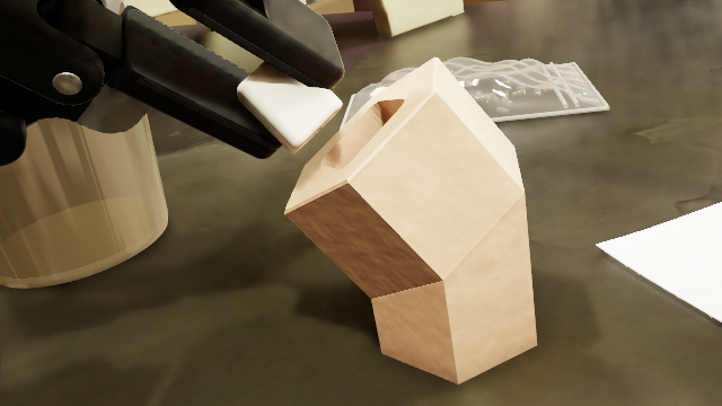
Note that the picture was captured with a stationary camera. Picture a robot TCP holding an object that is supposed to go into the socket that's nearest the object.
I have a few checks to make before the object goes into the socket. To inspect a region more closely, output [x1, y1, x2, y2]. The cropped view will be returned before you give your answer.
[170, 0, 430, 260]
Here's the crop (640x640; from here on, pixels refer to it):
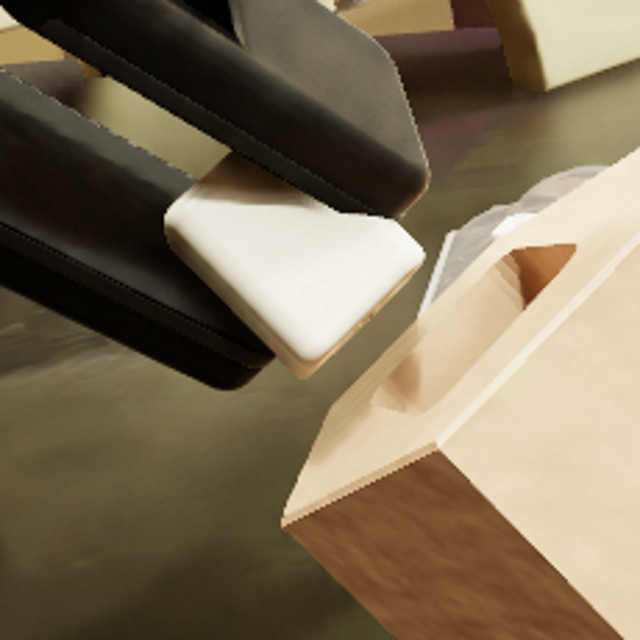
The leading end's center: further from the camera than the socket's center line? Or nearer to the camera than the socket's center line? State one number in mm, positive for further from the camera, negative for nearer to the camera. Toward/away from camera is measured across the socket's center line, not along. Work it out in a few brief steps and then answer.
Leading end at (363, 322), socket at (469, 326)
Gap along the axis ≈ 6.1 mm
Pushed straight in, it lands at (412, 371)
Its miss has a component of 6.6 px further from the camera
Scale that way ≈ 2.31 px/mm
Offset = 6.6 / 2.31 = 2.9 mm
Final answer: 2.9
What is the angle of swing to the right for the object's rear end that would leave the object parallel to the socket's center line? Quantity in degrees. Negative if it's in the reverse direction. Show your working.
Leading end at (363, 322)
10 mm back along its center line: (281, 238)
If it were straight, that would be at (282, 237)
The difference has a component of 1.6 px to the left
At about 11.76 px/mm, that's 1.6 / 11.76 = 0.1 mm
Its rear end leans asin(0.1 / 10) = 1° that way, so its leading end points to the right
Final answer: 1
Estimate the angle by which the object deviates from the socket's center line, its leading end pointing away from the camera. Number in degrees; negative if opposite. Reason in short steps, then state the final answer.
If it were straight, the object would be seen about 81° from end-on
It's seen about 91° from end-on
Its rear end leans 91 - 81 = 10° further from the camera, so its leading end points nearer to the camera
Final answer: -10
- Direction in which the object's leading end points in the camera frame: [0.70, 0.71, 0.10]
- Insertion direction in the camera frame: [0.67, 0.69, 0.27]
